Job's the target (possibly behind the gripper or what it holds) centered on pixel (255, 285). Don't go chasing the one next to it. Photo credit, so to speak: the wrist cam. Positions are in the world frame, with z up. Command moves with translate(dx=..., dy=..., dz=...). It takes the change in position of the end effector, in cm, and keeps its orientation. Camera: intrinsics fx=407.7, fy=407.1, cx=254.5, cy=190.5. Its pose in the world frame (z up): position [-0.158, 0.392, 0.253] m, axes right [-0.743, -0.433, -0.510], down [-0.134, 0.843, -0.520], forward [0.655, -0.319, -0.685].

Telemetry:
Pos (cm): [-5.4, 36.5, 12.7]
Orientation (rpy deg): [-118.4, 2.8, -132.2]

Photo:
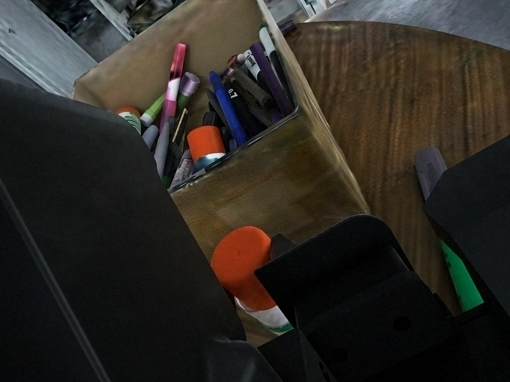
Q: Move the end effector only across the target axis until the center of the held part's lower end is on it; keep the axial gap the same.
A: translate(dx=0.7, dy=0.3, dz=0.0)

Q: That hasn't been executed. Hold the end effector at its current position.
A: translate(dx=0.0, dy=0.0, dz=0.0)
